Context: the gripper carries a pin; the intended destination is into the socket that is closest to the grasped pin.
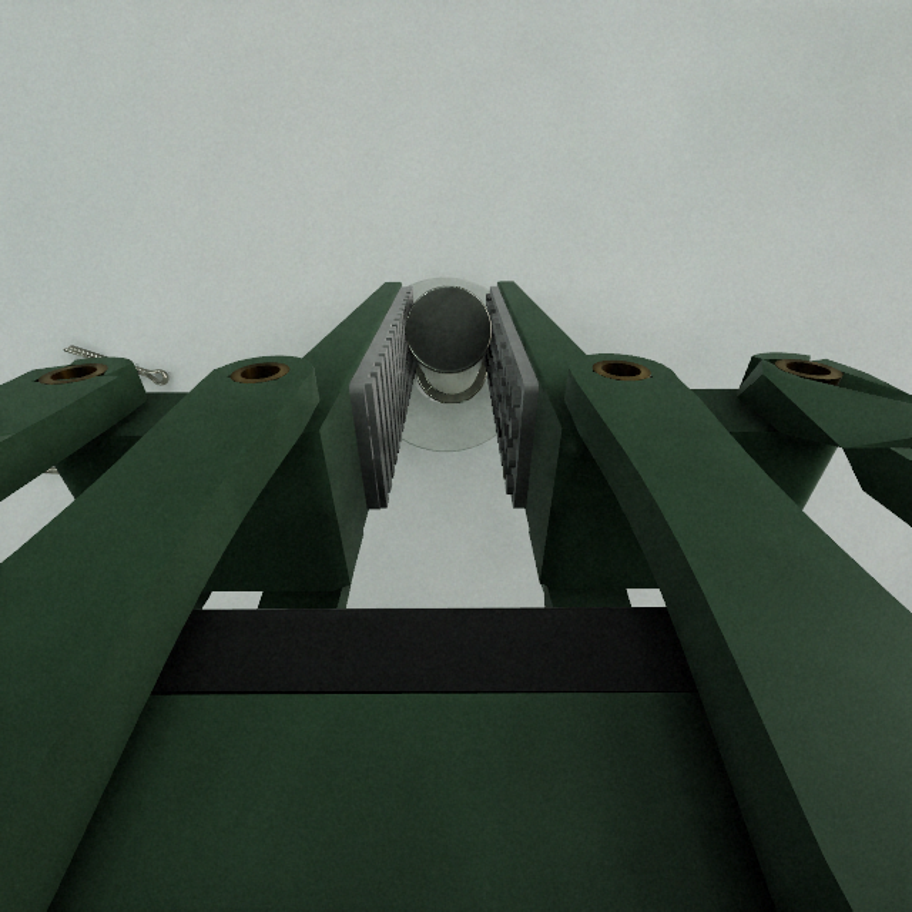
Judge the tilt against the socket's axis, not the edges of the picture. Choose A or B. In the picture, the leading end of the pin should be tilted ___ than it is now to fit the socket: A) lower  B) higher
B

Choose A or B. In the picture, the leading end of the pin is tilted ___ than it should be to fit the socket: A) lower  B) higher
A
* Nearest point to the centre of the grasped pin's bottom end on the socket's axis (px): (445, 368)
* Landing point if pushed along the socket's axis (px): (451, 368)
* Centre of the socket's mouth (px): (446, 368)
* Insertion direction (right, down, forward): [-0.02, -0.21, 0.98]
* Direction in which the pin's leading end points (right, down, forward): [0.00, -0.07, 1.00]
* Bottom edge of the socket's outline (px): (446, 403)

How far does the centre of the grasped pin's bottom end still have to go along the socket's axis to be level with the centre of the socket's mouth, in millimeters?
Hard to tell when looking along the axis: probably 11 to 30 mm. A side view would settle it.
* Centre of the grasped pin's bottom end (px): (451, 368)
